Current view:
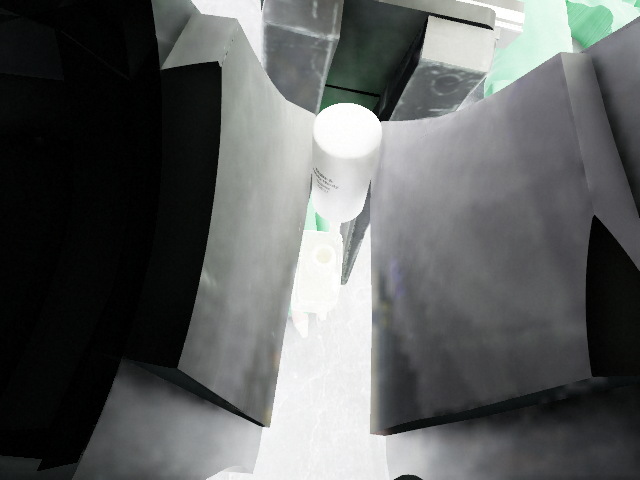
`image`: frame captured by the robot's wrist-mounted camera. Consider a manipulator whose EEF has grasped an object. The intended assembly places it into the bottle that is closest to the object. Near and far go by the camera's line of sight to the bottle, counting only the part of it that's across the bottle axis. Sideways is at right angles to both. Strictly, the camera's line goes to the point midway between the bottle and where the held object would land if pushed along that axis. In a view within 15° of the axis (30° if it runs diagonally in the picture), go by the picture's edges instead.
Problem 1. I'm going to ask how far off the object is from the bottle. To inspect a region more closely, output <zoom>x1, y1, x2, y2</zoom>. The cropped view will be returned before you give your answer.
<zoom>280, 170, 390, 280</zoom>
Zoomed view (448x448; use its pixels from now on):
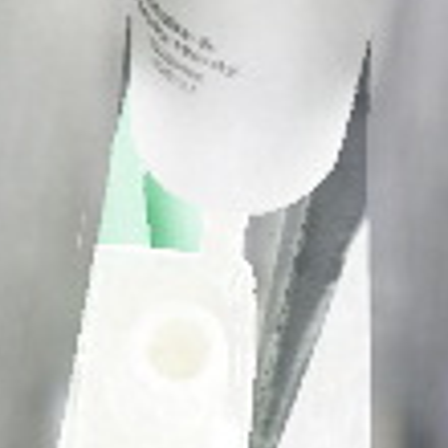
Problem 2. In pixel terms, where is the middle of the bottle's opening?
(178, 348)
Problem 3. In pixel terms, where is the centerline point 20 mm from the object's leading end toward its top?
(231, 166)
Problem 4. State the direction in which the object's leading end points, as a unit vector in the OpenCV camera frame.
[-0.02, 0.40, 0.92]
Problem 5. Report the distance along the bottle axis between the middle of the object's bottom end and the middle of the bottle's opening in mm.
21.4 mm
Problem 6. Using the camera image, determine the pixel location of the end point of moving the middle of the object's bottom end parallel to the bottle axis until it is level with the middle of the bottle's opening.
(179, 351)
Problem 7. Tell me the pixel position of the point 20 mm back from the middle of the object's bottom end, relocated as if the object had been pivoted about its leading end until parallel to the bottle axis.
(265, 173)
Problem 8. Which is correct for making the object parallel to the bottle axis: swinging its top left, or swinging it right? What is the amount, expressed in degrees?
7 degrees right
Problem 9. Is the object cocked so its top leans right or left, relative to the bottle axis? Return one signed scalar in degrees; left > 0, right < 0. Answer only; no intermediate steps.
7
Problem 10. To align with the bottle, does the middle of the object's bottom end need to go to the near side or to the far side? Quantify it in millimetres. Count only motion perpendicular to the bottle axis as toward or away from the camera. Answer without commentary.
0.3 mm to the far side
